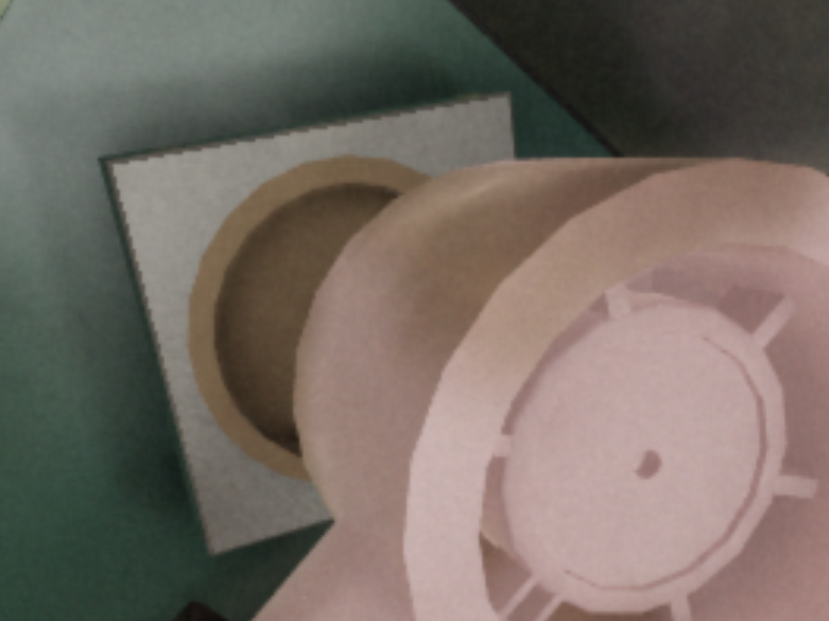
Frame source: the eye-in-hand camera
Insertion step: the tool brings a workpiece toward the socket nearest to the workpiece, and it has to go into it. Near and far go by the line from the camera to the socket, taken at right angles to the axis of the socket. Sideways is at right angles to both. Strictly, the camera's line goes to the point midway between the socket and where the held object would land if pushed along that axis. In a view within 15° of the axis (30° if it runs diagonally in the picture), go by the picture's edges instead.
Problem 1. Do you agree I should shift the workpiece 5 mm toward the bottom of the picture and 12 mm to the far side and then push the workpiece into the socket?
No. Tilt the workpiece's rear end 3° to the far side, pivoting on its leading end. Then make that move, and push it straight in.
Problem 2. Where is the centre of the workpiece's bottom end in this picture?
[504, 386]
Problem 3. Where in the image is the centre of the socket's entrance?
[355, 329]
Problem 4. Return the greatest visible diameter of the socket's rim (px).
284 px
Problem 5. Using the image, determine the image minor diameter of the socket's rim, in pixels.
265 px
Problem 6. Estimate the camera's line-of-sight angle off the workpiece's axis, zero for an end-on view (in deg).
27°
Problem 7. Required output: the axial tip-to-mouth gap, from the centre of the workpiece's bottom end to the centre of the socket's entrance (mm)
93 mm
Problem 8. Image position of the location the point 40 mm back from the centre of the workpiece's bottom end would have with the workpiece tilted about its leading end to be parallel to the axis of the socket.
[678, 481]
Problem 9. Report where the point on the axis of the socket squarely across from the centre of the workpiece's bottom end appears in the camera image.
[550, 451]
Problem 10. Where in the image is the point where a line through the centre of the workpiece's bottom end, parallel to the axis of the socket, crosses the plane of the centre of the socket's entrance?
[321, 286]
